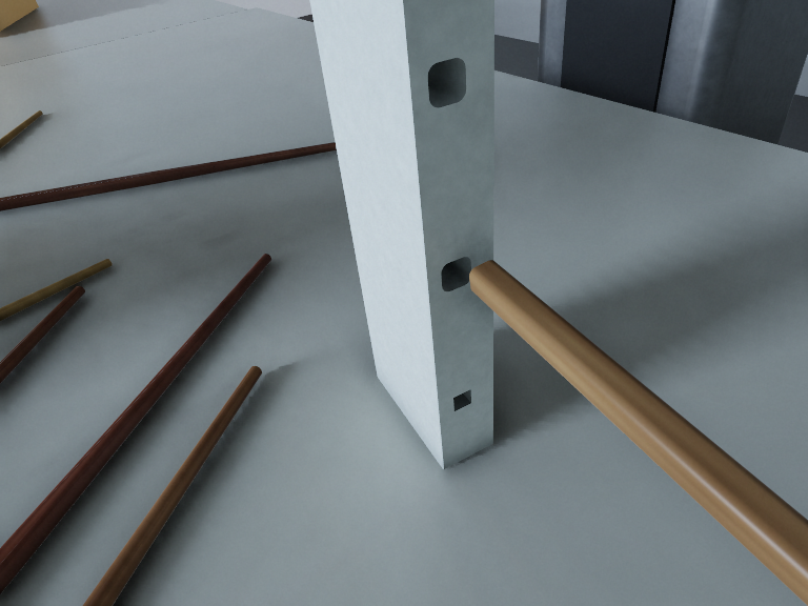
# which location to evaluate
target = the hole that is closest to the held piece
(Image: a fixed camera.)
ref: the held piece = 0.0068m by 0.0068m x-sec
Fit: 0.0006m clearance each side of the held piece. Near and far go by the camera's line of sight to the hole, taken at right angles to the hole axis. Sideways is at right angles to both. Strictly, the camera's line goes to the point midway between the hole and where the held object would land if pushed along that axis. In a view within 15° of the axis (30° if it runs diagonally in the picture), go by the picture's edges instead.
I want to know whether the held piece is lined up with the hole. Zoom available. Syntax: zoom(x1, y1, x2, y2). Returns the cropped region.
zoom(400, 210, 560, 370)
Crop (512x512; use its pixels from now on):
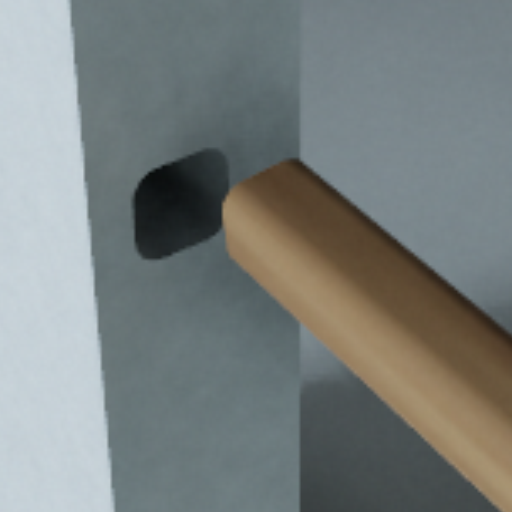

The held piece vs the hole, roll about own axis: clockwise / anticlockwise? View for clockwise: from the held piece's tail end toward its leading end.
anticlockwise

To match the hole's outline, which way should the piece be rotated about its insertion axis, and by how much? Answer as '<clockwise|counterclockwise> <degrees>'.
clockwise 6

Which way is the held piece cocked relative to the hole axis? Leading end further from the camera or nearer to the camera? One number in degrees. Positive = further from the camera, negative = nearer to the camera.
0

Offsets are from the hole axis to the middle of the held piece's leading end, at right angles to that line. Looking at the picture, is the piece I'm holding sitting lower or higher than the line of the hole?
higher

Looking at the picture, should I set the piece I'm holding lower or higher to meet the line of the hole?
lower

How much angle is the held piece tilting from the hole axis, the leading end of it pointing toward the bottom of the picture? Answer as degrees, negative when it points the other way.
-1

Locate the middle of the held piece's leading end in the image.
(261, 205)

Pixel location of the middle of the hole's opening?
(181, 205)

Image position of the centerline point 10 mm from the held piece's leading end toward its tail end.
(348, 282)

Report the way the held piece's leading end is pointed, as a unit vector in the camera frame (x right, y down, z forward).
[-0.45, -0.52, 0.72]

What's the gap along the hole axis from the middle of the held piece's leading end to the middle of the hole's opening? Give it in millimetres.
7.1 mm

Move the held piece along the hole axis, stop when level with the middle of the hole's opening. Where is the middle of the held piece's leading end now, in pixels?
(203, 156)

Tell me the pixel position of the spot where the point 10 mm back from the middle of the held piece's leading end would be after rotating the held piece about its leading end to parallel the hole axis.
(350, 280)

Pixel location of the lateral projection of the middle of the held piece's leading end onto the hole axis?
(237, 255)

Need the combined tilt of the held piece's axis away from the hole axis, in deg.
1
